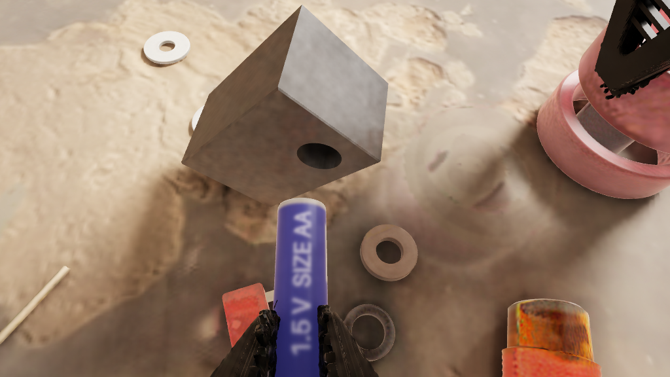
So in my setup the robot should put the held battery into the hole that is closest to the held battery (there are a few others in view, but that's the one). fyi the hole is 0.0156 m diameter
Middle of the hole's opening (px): (319, 156)
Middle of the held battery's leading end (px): (302, 203)
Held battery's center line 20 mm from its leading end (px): (301, 265)
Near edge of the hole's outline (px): (322, 143)
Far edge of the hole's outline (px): (316, 168)
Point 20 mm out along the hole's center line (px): (309, 208)
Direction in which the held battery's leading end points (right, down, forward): [-0.03, -0.88, 0.47]
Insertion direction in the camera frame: [0.14, -0.86, 0.48]
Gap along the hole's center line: 19.5 mm
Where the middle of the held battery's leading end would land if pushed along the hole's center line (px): (312, 152)
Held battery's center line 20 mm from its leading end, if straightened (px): (289, 264)
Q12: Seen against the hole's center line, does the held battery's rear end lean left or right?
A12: Right
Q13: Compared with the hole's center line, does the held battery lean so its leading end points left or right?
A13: Left
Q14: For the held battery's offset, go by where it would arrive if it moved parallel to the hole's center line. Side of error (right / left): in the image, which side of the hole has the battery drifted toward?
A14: Left
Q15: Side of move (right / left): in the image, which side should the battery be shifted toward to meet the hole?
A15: Right
